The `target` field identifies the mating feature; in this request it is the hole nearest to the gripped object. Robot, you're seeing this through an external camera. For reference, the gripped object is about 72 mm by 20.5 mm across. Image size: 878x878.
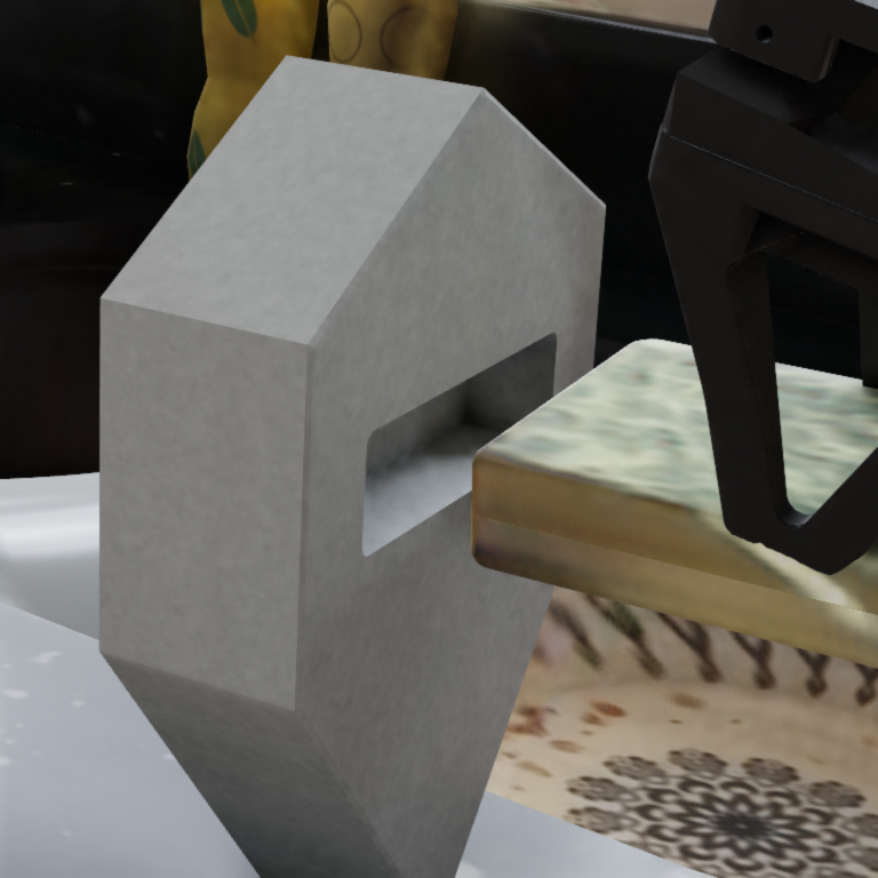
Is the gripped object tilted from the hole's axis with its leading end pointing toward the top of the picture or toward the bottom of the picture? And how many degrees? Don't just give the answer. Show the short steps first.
Leading end at (553, 441)
50 mm back along its center line: (809, 499)
If it were straight, that would be at (810, 501)
The difference has a component of 2.1 px toward the top of the picture
At about 5.73 px/mm, that's 2.1 / 5.73 = 0.4 mm
Its tail end leans asin(0.4 / 50) = 0° that way
So: 0°
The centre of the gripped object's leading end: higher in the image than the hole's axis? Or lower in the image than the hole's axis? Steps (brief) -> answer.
Leading end at (553, 441), hole at (465, 437)
Gap along the axis ≈ 18.6 mm
Pushed straight in, it lands at (464, 420)
Its miss has a component of 16.4 px toward the top of the picture
Scale that way ≈ 5.33 px/mm
Offset = 16.4 / 5.33 = 3.1 mm
So: higher
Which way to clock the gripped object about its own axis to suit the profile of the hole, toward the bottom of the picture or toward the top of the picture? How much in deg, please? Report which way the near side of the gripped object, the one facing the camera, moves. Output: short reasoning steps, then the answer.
Across its leading end, its midline runs from (552, 491) to (555, 391)
Matched to the hole, that would run from (550, 492) to (557, 390)
So it's rolled about 3° toward the bottom of the picture
So: up, 3°
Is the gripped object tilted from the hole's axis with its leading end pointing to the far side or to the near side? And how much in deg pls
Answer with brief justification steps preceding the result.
If it were straight, the gripped object would be seen about 67° from end-on
It's seen about 66° from end-on
Its tail end leans 67 - 66 = 1° to the near side, so its leading end points to the far side
So: far side, 1°
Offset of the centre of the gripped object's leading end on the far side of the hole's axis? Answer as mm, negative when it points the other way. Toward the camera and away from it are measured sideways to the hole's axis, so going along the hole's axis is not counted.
-2.0
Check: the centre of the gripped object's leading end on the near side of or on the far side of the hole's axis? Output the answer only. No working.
near side
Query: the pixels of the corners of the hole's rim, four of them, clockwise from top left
(367, 434), (557, 329), (549, 440), (361, 560)
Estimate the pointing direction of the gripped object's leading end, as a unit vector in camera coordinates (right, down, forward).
[-0.87, -0.20, 0.45]
